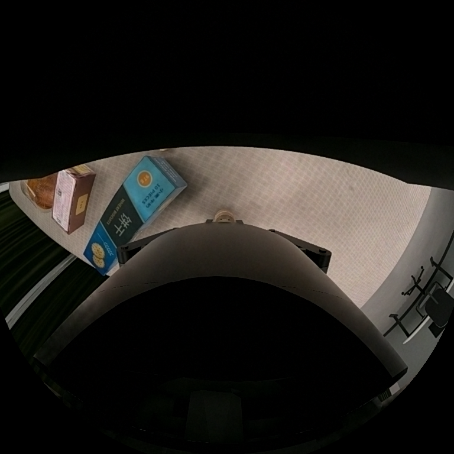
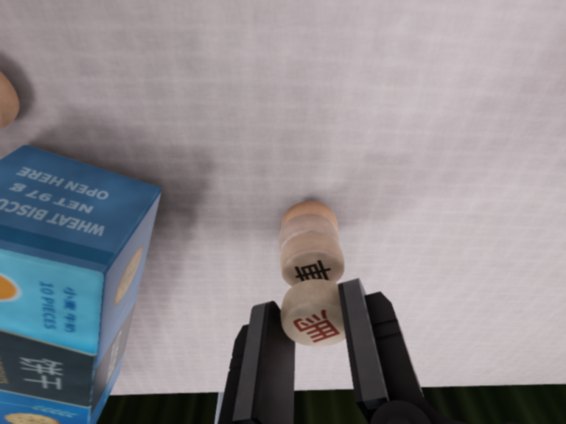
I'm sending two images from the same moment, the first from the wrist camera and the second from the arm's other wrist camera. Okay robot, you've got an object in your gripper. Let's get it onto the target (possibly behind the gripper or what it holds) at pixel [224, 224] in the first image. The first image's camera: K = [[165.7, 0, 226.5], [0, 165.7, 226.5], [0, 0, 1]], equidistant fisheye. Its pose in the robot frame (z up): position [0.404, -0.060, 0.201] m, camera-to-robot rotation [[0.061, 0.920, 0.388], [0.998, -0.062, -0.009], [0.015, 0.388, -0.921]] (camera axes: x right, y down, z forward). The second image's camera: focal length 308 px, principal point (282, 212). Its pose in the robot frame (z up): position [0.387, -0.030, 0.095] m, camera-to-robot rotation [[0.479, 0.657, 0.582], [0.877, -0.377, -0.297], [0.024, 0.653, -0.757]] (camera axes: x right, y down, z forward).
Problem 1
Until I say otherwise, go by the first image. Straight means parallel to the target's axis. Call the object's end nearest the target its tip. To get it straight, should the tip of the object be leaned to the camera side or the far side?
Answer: Lean it 8° to the camera side.
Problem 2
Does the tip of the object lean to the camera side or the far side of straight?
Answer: It leans to the far side, by 8°.
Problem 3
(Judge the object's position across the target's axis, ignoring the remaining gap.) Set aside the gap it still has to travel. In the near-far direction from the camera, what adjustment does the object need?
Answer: Move it nearer the camera.
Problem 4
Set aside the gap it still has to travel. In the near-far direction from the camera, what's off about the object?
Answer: It's too far from the camera.
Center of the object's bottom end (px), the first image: (224, 229)
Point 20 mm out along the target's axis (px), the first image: (225, 231)
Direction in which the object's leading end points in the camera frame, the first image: [0.00, -0.25, 0.97]
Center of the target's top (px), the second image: (313, 272)
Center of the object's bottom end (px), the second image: (316, 301)
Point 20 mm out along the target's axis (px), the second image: (318, 321)
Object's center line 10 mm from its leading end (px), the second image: (317, 325)
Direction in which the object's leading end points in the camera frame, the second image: [0.05, -0.55, 0.83]
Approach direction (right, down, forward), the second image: [-0.02, -0.65, 0.76]
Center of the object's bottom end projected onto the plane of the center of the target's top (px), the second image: (313, 277)
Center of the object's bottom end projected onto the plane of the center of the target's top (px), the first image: (224, 226)
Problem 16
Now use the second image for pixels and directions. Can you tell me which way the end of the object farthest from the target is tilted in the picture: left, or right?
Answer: Left
